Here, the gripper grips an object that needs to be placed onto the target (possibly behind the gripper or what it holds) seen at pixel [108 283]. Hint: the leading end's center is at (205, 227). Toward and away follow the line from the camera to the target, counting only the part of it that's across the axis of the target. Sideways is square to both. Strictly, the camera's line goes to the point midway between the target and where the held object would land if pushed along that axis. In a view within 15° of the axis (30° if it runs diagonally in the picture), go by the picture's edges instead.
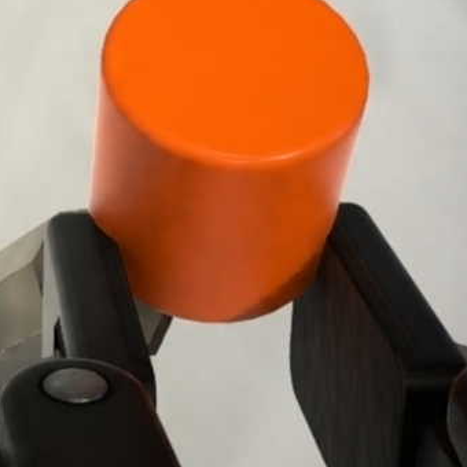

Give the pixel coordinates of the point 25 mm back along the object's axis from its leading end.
(233, 68)
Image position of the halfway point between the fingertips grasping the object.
(199, 284)
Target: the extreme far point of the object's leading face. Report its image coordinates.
(287, 168)
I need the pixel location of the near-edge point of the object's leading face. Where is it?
(119, 290)
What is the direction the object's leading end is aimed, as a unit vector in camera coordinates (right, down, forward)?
[0.03, 0.67, 0.74]
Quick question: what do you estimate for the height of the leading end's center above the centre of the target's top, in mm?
20.1 mm
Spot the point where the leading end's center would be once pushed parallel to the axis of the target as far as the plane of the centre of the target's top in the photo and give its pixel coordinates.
(107, 283)
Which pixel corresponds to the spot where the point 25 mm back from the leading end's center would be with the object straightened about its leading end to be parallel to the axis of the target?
(357, 140)
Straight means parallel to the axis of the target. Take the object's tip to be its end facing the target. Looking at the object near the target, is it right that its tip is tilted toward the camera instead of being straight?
No
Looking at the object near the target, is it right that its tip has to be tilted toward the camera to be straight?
Yes
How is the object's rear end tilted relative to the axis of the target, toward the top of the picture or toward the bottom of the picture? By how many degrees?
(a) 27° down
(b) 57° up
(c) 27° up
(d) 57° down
c
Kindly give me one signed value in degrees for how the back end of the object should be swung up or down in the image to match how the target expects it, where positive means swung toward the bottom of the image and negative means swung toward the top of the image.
+27°
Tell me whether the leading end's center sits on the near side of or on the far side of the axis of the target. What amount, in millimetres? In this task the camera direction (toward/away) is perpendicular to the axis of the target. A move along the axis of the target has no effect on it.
near side, 0.1 mm
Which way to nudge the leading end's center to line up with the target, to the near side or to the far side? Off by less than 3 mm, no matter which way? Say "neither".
neither
